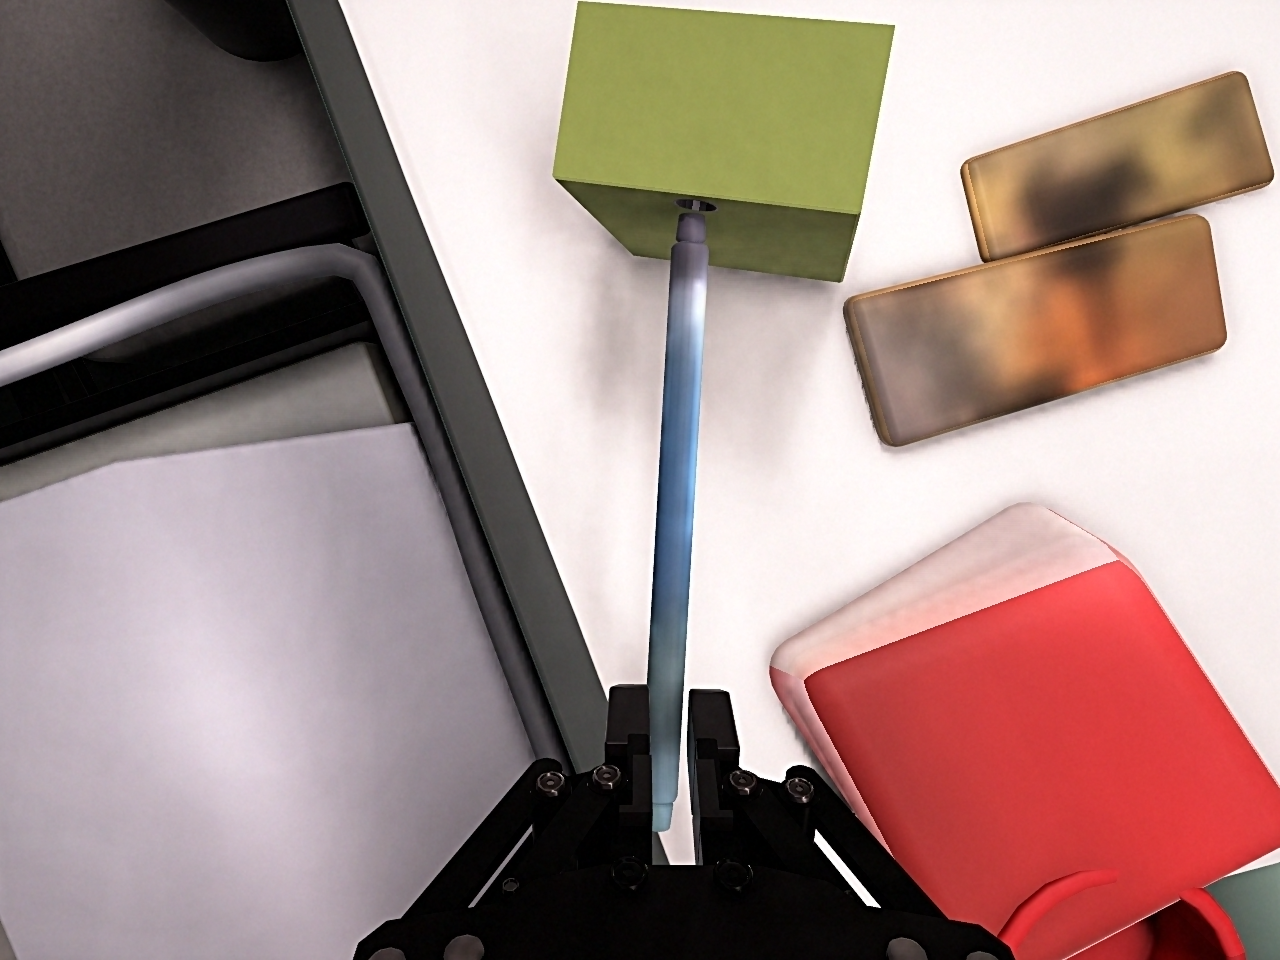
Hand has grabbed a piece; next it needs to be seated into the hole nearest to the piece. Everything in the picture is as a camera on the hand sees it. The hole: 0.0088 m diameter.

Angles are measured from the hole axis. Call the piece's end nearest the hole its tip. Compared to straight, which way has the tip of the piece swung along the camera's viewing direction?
Away from the camera

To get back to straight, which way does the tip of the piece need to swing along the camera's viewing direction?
Toward the camera

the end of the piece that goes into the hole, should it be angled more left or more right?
right
